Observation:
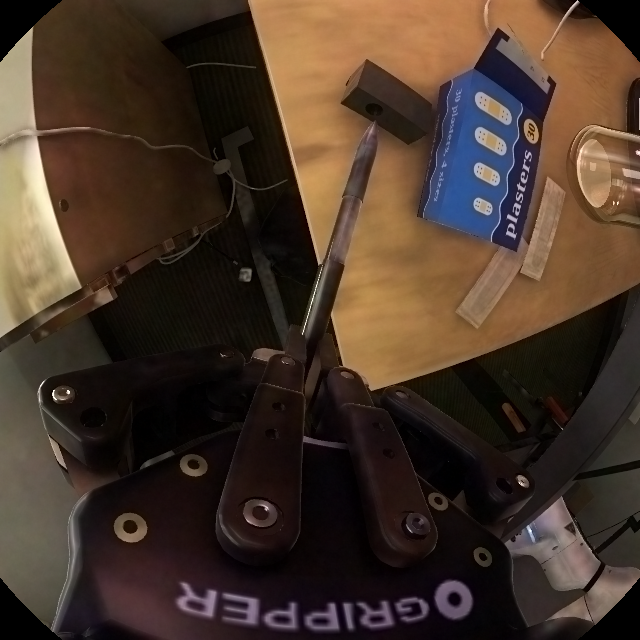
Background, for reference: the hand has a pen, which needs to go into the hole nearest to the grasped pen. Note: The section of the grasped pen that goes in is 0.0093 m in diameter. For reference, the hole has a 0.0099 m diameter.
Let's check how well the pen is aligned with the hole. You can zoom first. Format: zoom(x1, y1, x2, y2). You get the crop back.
zoom(350, 70, 450, 170)
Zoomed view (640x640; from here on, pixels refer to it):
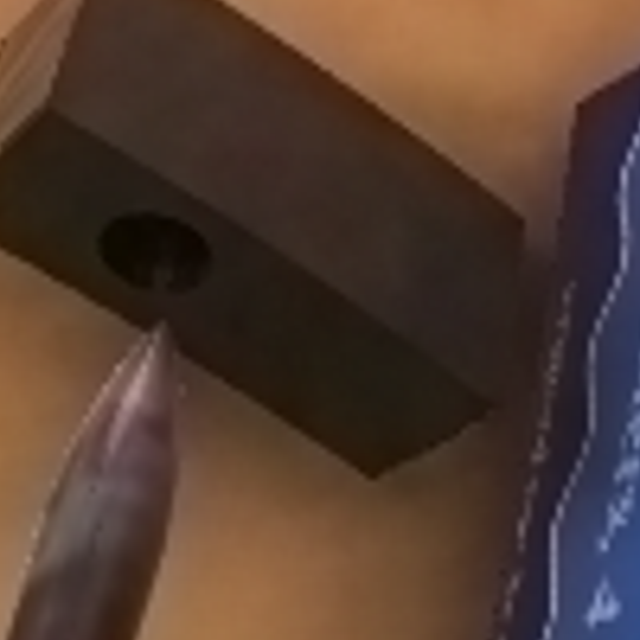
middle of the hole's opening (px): (155, 253)
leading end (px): (163, 326)
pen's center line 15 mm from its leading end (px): (125, 457)
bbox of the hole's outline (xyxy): [98, 213, 213, 293]
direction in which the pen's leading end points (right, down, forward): [0.28, -0.96, -0.03]
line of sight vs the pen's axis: 50°
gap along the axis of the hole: 8.7 mm
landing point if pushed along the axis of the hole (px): (180, 261)
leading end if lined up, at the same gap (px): (138, 318)
